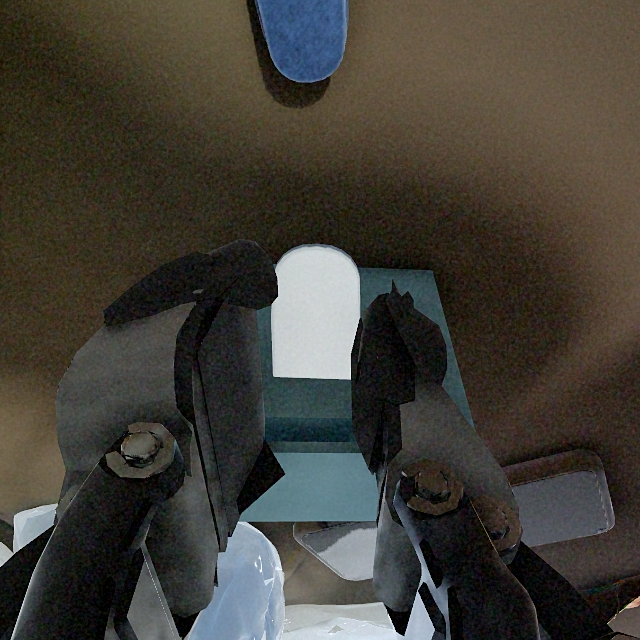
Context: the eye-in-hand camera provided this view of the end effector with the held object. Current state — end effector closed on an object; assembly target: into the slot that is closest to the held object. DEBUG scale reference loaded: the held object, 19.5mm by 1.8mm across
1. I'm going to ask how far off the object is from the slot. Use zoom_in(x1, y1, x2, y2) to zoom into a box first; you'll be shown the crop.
zoom_in(130, 250, 400, 520)
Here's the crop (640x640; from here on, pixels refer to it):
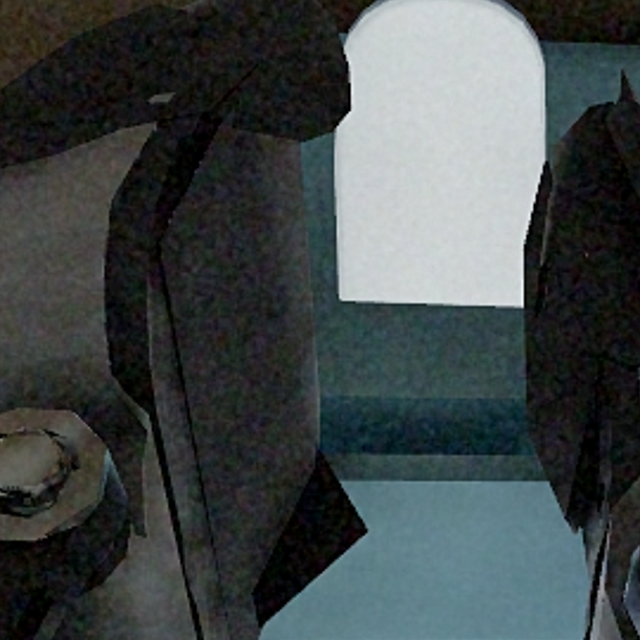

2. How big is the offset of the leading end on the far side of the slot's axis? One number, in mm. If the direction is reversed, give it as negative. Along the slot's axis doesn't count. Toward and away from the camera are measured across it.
0

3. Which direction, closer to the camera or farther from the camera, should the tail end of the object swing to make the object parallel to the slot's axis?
closer

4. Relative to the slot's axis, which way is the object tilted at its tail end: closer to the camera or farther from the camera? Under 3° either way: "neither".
farther

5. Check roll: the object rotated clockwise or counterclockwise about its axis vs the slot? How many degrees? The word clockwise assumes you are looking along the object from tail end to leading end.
clockwise, 5°

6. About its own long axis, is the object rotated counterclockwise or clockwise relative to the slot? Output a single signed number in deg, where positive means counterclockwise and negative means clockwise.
-5

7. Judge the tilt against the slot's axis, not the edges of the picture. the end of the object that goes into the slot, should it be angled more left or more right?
left
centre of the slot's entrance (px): (422, 425)
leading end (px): (437, 298)
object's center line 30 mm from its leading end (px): (442, 57)
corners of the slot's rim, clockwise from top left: (308, 396), (531, 399), (537, 455), (307, 453)
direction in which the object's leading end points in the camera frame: [-0.02, 0.75, 0.66]
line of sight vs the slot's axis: 34°
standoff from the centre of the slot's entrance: 23 mm
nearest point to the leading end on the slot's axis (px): (440, 296)
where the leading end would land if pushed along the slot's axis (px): (419, 427)
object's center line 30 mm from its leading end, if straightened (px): (469, 75)
